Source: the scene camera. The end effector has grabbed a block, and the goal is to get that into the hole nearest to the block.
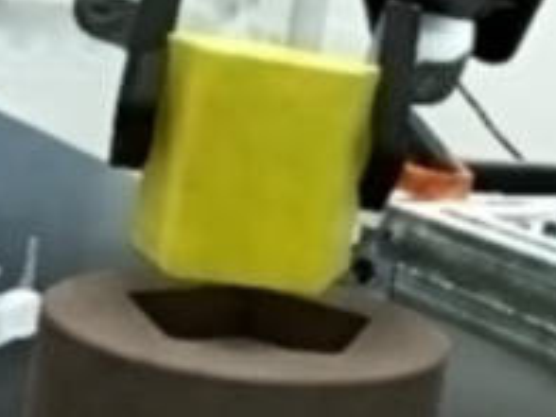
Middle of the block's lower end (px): (242, 263)
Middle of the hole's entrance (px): (252, 316)
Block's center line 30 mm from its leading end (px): (268, 103)
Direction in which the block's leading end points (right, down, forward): [-0.18, 0.98, 0.09]
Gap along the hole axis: 9 mm
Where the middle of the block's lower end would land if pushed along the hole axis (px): (234, 311)
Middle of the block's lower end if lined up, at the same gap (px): (260, 267)
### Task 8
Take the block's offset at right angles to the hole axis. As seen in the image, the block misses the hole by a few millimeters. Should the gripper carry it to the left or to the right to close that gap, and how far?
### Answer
To the right, 3 mm
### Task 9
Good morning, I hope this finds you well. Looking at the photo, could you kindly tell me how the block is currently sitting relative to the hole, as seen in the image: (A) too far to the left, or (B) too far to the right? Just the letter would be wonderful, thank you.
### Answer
A
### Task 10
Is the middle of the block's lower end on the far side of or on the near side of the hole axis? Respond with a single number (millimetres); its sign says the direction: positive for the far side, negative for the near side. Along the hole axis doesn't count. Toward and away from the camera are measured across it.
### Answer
2
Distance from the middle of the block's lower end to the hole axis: 4 mm
